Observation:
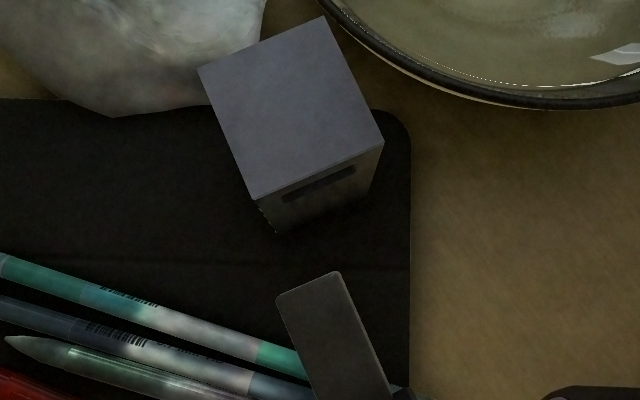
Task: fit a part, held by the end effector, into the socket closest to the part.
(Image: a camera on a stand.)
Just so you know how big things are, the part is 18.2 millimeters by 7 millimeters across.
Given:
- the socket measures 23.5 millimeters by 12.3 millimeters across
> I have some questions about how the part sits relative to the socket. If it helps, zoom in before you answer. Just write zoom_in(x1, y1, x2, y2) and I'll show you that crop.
zoom_in(110, 80, 430, 400)
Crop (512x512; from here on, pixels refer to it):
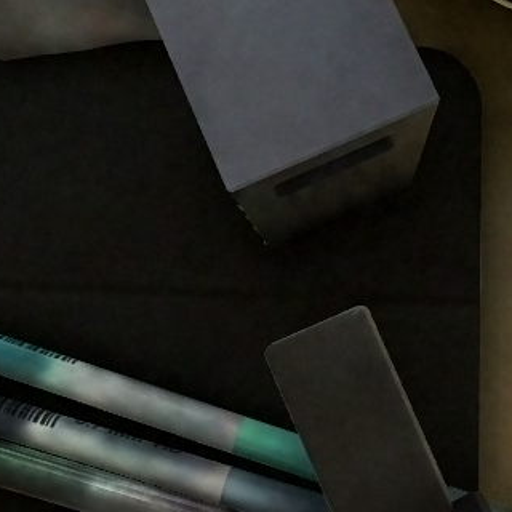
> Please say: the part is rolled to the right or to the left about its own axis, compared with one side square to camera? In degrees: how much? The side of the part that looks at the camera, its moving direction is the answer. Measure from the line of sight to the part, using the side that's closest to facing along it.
14° left
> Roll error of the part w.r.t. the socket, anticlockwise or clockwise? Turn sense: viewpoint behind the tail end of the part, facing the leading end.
anticlockwise
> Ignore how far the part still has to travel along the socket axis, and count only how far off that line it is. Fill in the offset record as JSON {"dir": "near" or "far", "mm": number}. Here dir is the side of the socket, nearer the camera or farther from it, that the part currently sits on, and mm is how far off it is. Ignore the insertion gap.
{"dir": "near", "mm": 6.3}
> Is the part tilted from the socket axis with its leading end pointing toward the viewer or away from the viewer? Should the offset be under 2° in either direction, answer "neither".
toward
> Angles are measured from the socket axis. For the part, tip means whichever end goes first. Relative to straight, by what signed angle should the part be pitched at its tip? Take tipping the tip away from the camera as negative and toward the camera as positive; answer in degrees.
-5°
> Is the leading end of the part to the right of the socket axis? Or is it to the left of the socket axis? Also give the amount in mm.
14.4 mm left
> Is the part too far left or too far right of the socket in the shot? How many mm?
Left, 14.4 mm
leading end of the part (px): (313, 325)
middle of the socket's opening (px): (335, 166)
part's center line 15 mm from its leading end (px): (350, 410)
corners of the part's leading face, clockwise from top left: (259, 350), (270, 343), (366, 301), (360, 306)
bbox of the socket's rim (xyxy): [271, 131, 398, 199]
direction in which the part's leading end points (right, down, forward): [-0.40, -0.91, 0.09]
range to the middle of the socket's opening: 16.0 cm
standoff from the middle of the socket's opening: 24.2 mm
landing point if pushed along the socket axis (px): (256, 193)
